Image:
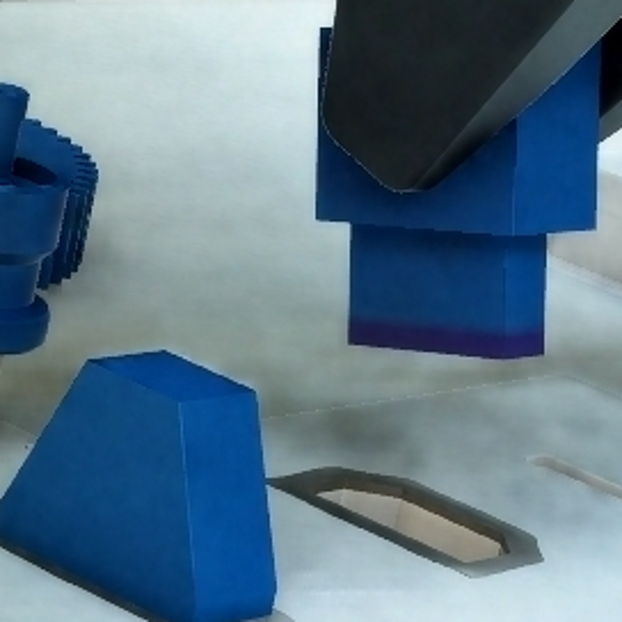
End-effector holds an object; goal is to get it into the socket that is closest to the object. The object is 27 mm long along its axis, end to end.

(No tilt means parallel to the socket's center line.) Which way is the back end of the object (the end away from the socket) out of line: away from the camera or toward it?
Away from the camera
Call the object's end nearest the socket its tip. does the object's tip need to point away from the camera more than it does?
yes
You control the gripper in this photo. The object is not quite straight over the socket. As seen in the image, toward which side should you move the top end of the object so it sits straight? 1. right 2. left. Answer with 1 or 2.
1
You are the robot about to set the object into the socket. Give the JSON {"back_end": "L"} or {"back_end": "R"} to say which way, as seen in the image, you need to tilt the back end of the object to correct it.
{"back_end": "R"}
